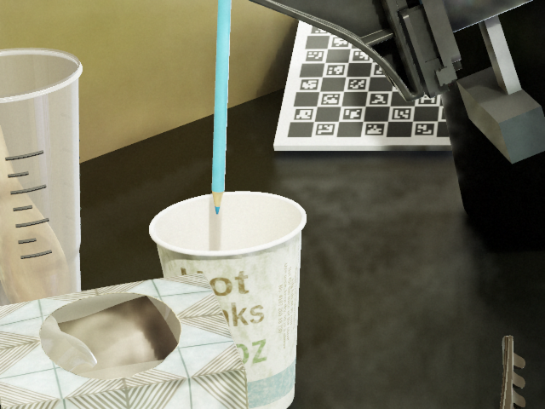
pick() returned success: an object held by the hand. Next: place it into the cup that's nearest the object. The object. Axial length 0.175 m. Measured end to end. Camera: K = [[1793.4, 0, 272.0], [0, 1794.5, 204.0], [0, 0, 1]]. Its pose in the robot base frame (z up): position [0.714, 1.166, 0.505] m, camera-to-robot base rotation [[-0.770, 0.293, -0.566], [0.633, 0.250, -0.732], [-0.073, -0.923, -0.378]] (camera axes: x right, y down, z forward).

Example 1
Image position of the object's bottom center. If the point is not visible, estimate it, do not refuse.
(217, 214)
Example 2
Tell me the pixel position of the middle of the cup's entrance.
(227, 220)
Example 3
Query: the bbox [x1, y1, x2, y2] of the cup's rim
[153, 192, 301, 250]
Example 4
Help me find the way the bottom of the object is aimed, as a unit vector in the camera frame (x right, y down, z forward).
[-0.04, 0.94, 0.35]
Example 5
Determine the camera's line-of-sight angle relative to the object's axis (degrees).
69°
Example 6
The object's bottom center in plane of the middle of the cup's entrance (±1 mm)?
no
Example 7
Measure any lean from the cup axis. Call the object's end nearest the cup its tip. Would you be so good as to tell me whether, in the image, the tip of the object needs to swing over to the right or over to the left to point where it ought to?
It needs to swing 7° over to the right.
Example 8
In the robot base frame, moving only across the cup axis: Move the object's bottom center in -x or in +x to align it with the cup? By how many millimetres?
-x, 5.1 mm
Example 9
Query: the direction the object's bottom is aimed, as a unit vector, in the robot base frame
[0.11, -0.05, -0.99]
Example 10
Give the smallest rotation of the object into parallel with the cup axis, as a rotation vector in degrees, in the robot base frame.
[3, 6, 0]
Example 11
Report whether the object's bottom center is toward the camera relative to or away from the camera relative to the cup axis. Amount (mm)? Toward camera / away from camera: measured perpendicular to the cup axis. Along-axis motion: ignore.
toward, 1.0 mm
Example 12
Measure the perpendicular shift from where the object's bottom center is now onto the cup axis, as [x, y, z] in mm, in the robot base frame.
[-5.1, 2.5, 0.0]
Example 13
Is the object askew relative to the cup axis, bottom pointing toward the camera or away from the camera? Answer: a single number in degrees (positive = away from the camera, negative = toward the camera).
-1
